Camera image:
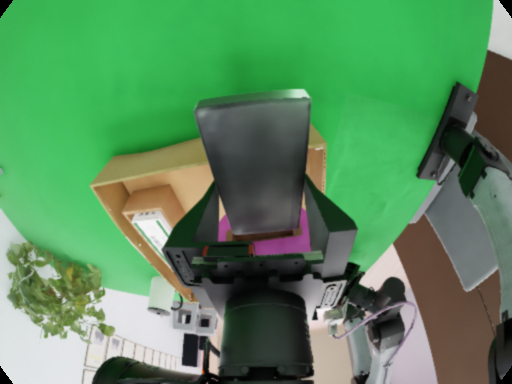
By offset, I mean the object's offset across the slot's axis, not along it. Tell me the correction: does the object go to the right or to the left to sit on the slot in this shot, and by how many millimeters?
To the left, 4.0 millimeters

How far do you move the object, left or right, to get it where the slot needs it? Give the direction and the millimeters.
4.0 mm left

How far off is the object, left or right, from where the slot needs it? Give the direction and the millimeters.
4.0 mm right

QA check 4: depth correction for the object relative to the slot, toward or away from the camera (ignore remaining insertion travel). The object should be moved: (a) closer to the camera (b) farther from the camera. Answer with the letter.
b

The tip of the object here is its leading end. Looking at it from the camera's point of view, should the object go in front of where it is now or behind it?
behind

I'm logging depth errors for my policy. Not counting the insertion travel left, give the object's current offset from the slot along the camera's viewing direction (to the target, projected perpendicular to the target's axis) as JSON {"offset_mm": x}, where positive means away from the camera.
{"offset_mm": -5.8}

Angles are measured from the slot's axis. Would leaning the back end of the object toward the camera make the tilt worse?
Yes

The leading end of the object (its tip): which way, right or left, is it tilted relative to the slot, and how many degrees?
Left, 2°

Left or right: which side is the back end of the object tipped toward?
Right

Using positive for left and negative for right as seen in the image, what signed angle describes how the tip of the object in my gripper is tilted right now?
2°
